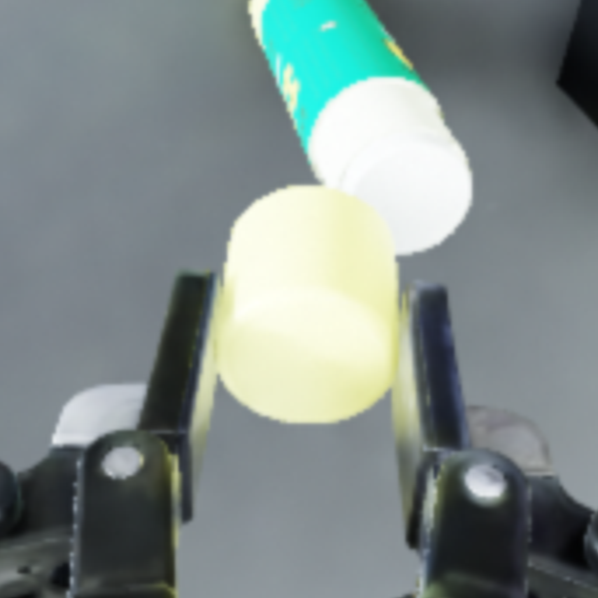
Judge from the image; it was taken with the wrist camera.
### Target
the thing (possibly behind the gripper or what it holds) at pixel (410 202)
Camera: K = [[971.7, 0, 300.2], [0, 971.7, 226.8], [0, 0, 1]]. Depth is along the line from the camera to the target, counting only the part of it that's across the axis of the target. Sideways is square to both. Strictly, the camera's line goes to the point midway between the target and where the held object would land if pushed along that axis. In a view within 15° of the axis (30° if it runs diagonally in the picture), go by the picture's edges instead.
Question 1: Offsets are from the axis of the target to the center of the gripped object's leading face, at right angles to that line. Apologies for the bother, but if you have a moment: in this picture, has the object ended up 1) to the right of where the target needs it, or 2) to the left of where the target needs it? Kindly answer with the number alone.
2

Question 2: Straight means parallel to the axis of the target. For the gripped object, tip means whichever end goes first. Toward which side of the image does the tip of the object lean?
Right

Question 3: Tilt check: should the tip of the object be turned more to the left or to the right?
left
